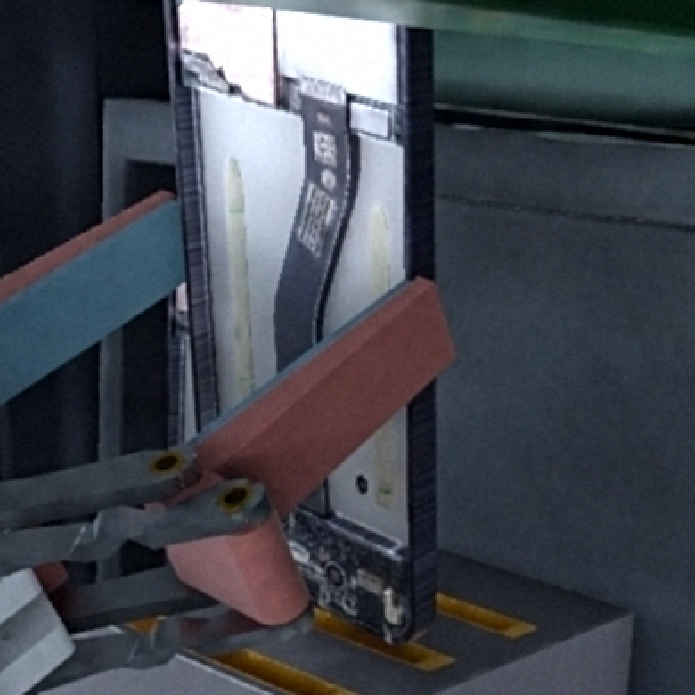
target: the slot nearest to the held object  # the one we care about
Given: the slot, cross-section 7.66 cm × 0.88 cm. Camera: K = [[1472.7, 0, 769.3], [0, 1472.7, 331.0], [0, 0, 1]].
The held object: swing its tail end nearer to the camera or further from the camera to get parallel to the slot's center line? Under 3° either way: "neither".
Further
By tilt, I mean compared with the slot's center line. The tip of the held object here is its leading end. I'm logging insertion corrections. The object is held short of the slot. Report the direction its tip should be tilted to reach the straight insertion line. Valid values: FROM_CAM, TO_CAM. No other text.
TO_CAM
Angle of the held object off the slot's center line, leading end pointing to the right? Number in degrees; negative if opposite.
4
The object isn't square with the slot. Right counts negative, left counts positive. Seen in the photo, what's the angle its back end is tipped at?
4°
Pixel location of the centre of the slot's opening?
[314, 617]
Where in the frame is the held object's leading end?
[315, 595]
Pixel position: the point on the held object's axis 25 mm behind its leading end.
[312, 507]
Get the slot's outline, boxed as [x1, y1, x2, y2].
[199, 575, 440, 665]
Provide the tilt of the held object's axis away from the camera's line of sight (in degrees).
58
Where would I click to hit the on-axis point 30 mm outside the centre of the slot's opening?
[320, 501]
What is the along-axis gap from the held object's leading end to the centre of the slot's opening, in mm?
5.6
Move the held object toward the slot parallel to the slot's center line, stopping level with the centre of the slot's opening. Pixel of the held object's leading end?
[314, 617]
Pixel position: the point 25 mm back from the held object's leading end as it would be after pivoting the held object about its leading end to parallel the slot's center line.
[320, 498]
